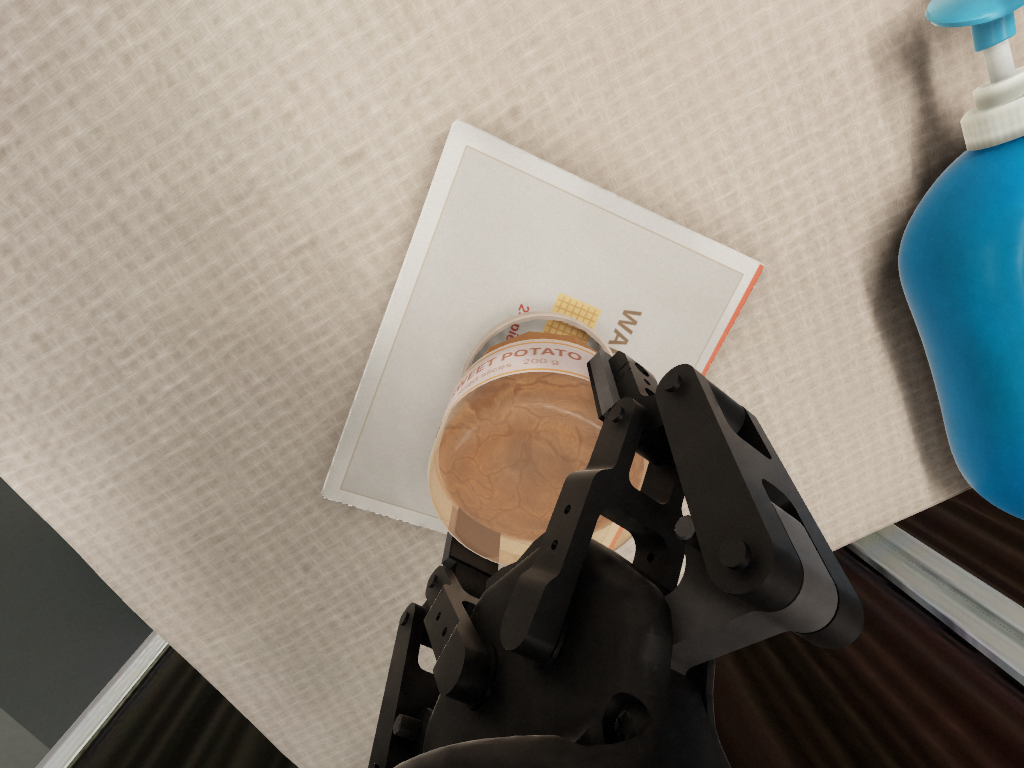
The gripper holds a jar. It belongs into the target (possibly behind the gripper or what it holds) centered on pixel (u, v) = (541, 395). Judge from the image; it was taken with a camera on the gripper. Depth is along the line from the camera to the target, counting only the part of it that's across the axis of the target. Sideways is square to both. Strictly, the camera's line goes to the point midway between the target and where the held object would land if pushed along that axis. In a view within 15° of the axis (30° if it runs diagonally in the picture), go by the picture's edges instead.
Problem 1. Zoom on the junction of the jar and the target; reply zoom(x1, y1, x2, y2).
zoom(410, 220, 700, 510)
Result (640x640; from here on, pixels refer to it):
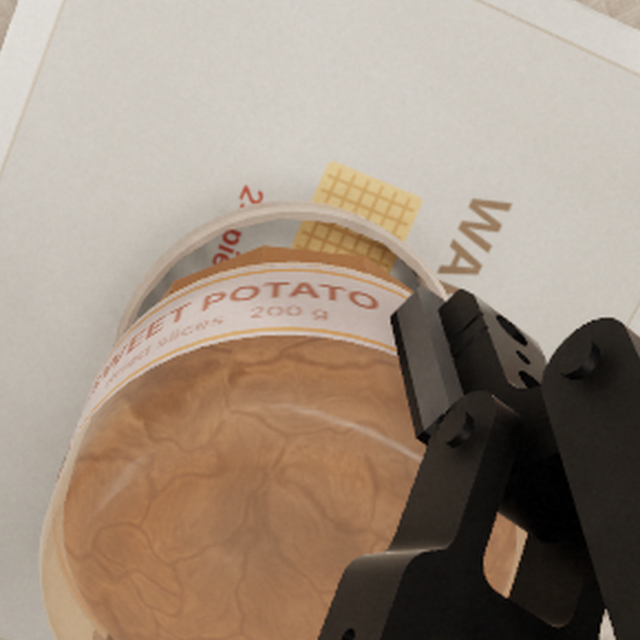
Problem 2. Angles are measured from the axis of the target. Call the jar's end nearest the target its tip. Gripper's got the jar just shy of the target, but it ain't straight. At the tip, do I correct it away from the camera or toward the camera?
Away
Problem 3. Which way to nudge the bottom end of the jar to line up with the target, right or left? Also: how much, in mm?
Right, 1.0 mm
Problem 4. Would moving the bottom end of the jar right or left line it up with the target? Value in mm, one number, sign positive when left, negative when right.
-1.0
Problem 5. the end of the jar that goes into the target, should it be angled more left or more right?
left
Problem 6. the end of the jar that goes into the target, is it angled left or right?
right
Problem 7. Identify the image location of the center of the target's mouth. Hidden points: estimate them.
[289, 388]
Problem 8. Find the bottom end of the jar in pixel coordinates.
[291, 408]
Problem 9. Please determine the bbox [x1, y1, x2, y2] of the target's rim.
[118, 217, 457, 543]
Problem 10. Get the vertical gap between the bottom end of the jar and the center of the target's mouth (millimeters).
14.0 mm
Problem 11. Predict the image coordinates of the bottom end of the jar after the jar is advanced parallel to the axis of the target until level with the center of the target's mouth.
[284, 388]
